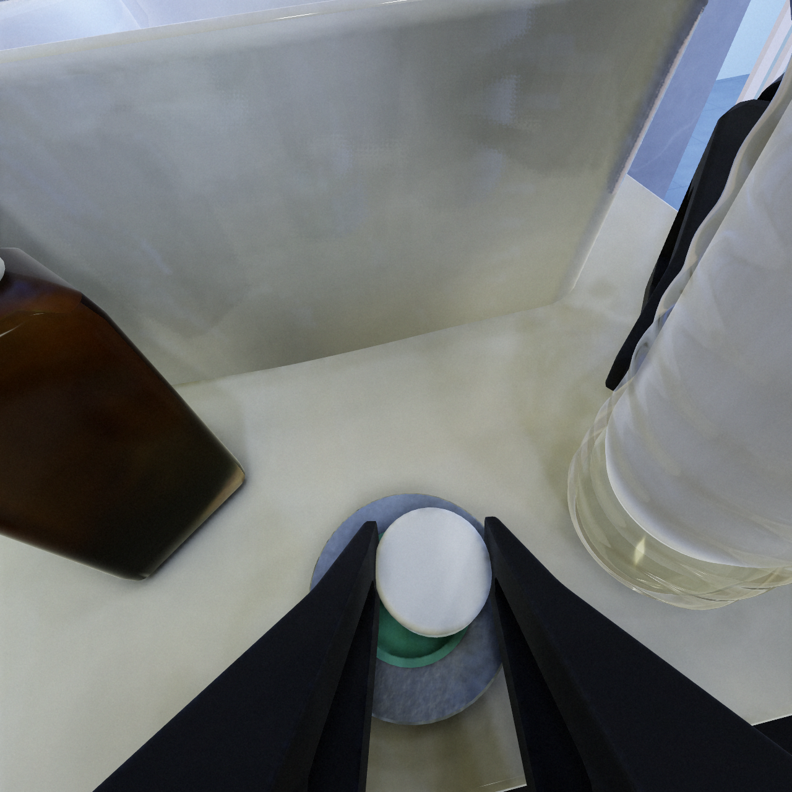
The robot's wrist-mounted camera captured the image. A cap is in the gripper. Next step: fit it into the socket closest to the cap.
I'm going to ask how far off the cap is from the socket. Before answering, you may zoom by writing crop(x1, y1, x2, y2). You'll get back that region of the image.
crop(300, 420, 620, 740)
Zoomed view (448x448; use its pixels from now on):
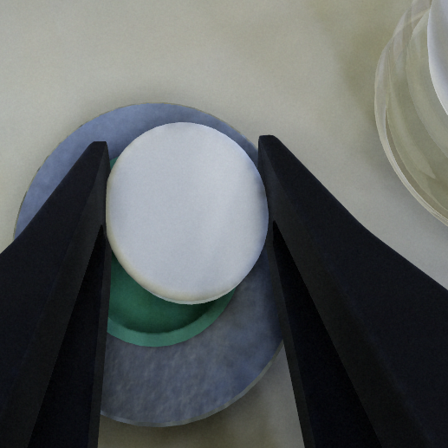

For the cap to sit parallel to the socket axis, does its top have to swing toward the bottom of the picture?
No

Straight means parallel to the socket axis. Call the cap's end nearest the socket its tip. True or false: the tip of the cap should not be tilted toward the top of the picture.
True

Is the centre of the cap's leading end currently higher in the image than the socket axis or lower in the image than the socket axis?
Higher

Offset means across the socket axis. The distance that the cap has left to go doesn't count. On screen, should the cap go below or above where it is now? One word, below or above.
below

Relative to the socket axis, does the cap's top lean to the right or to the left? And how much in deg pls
0 degrees
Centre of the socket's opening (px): (152, 237)
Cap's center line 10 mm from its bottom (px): (184, 207)
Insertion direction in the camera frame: [0.10, 0.61, 0.79]
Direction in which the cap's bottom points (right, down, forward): [0.09, 0.54, 0.84]

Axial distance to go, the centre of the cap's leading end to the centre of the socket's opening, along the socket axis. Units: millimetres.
Can't tell exactly when looking along the axis: roughly 0 to 6 mm. A look from the side would settle it.
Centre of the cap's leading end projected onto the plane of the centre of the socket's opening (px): (186, 220)
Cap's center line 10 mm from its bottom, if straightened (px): (184, 202)
